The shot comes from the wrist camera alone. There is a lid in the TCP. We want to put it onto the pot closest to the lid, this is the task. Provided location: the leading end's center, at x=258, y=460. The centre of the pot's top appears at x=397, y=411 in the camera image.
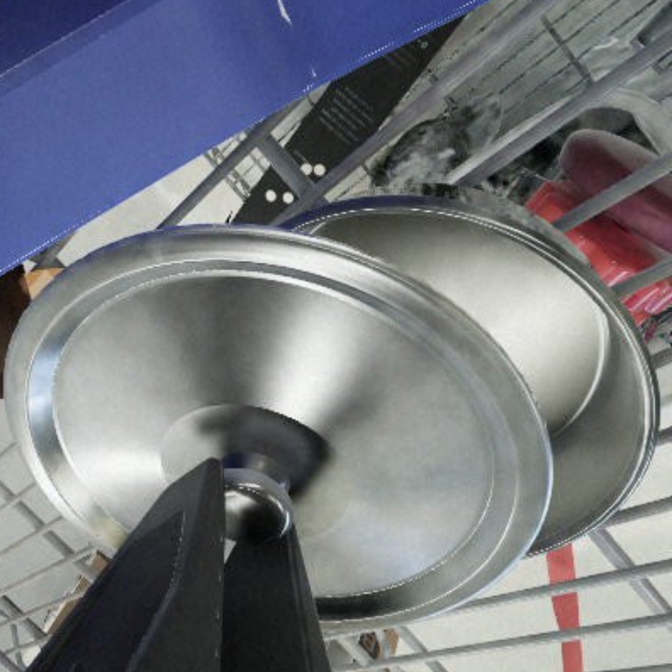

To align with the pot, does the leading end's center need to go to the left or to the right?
Right
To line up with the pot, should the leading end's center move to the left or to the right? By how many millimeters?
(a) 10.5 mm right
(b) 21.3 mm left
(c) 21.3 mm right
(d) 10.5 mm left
c
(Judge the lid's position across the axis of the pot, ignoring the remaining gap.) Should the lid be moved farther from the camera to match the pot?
Yes
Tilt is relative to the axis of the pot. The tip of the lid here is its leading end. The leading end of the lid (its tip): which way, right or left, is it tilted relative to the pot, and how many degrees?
Left, 10°
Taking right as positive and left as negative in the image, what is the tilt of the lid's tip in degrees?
-10°
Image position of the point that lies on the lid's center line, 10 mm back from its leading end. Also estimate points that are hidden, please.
x=245, y=501
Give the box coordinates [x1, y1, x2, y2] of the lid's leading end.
[48, 259, 500, 597]
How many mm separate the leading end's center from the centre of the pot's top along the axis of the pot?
34.6 mm
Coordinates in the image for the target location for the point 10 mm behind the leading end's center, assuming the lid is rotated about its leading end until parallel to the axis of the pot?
x=236, y=497
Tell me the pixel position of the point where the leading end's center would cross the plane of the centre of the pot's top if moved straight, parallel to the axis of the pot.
x=315, y=360
